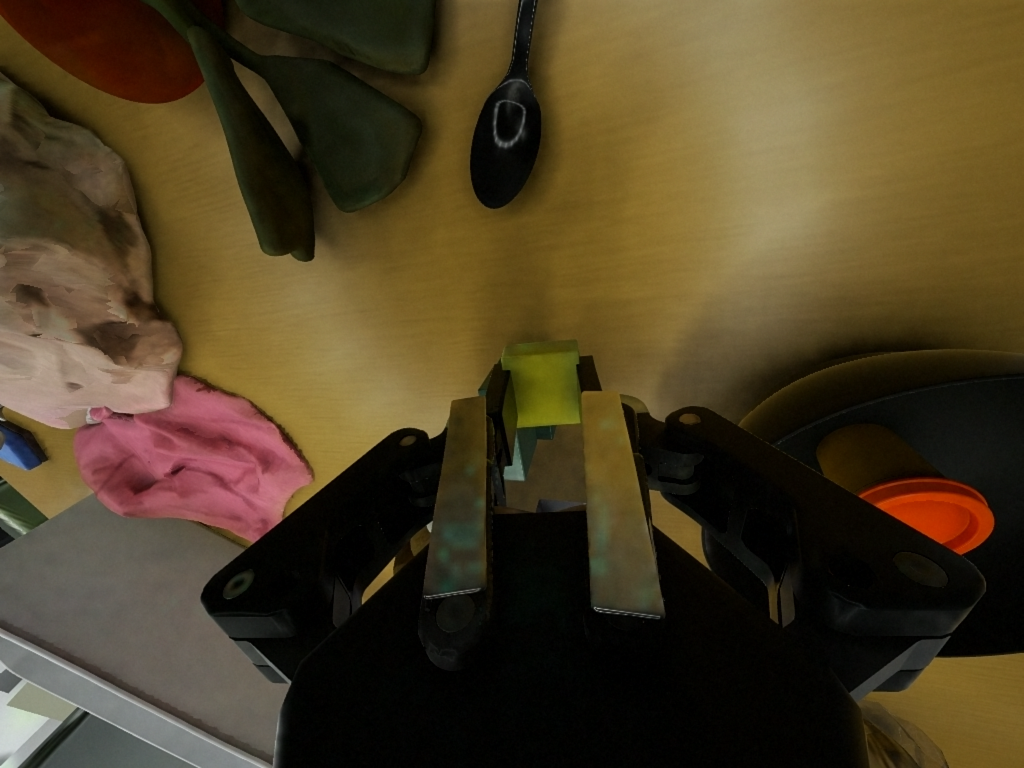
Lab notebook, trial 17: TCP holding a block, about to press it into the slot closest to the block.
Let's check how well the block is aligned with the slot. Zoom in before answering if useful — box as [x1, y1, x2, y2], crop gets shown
[400, 300, 740, 640]
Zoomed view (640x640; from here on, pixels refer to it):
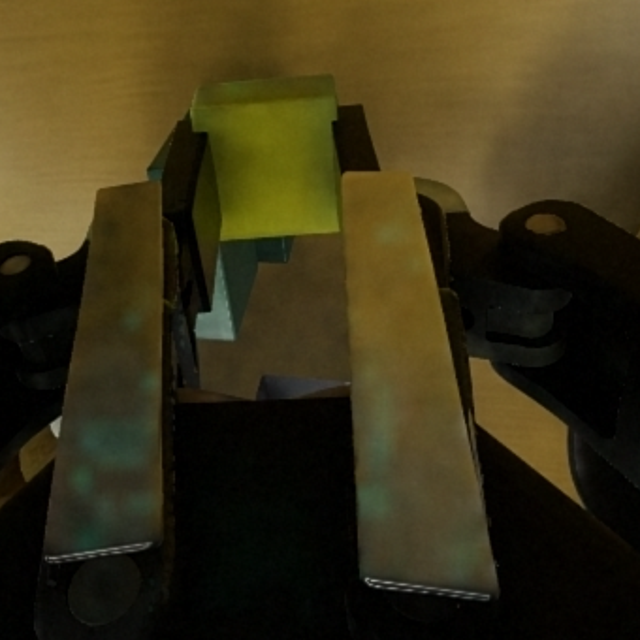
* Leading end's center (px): [277, 223]
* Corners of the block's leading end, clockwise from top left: [217, 213], [340, 204], [344, 235], [212, 243]
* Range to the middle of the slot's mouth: 20.2 cm
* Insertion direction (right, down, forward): [0.16, 0.86, 0.48]
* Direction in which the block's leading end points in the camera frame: [0.14, 0.87, 0.48]
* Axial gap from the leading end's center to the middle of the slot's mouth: 60.7 mm
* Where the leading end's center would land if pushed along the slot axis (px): [304, 411]
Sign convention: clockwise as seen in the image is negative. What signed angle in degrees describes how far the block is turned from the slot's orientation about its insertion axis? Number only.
11
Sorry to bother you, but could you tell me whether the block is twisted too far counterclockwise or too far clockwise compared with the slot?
Counterclockwise
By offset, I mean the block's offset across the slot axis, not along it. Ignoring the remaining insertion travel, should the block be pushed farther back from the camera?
Yes.
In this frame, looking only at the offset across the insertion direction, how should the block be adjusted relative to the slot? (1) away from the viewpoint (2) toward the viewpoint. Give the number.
1
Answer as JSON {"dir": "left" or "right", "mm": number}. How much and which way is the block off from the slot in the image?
{"dir": "left", "mm": 3.3}
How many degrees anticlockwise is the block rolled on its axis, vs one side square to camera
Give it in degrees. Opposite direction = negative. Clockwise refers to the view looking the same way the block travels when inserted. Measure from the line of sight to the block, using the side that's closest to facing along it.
-4
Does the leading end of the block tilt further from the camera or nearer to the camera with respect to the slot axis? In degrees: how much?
Nearer, 1 degree
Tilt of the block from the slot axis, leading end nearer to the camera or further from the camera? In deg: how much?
Nearer, 1 degree
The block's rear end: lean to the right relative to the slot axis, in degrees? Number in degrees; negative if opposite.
1
